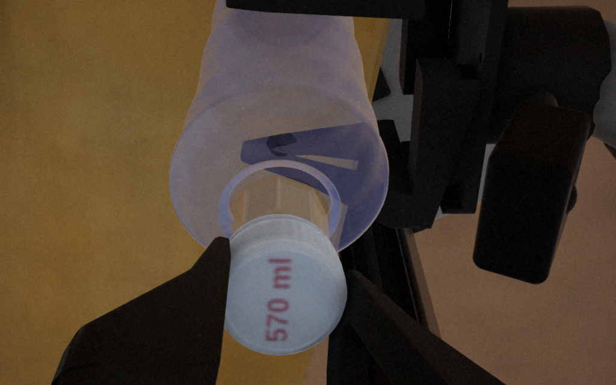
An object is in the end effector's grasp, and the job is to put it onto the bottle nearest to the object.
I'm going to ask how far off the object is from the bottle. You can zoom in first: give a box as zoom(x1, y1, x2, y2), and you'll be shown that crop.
zoom(180, 155, 410, 385)
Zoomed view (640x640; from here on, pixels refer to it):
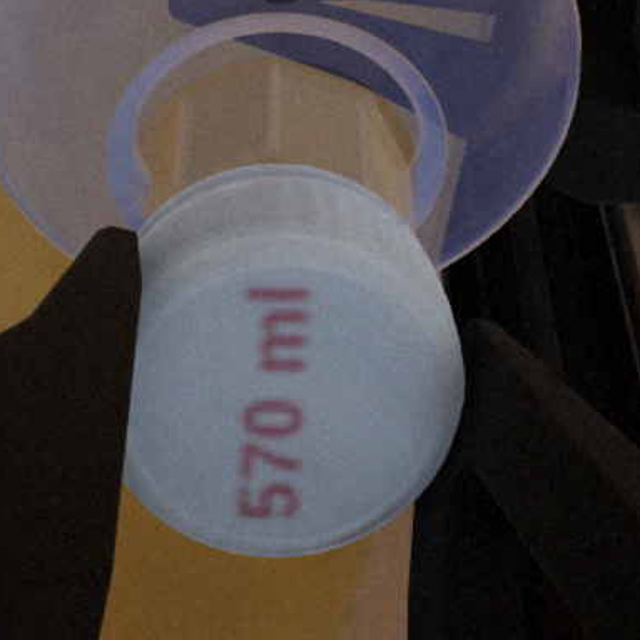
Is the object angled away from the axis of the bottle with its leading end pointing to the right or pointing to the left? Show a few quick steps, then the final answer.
Leading end at (274,312)
10 mm back along its center line: (278,361)
If it were straight, that would be at (272,383)
The difference has a component of 5.3 px to the right
At about 10.76 px/mm, that's 5.3 / 10.76 = 0.5 mm
Its back end leans asin(0.5 / 10) = 3° that way, so its leading end points to the left
So: Left
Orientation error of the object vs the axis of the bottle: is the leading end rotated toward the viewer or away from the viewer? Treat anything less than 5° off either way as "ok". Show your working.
If it were straight, the object would be seen about 40° from end-on
It's seen about 27° from end-on
Its back end leans 40 - 27 = 13° toward the viewer, so its leading end points away from the viewer
So: Away
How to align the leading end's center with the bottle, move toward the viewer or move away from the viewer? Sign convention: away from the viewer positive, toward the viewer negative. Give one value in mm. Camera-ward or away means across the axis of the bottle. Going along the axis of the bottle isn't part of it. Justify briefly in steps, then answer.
Leading end at (274,312), bottle at (277,258)
Gap along the axis ≈ 6.2 mm
Pushed straight on, it lands at (274,272)
Its miss has a component of 14.0 px away from the viewer
Scale that way ≈ 7.78 px/mm
Offset = 14.0 / 7.78 = 1.8 mm
So: -1.8
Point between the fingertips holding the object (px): (283,328)
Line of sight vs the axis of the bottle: 39°
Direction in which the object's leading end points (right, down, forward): [-0.08, -0.34, 0.94]
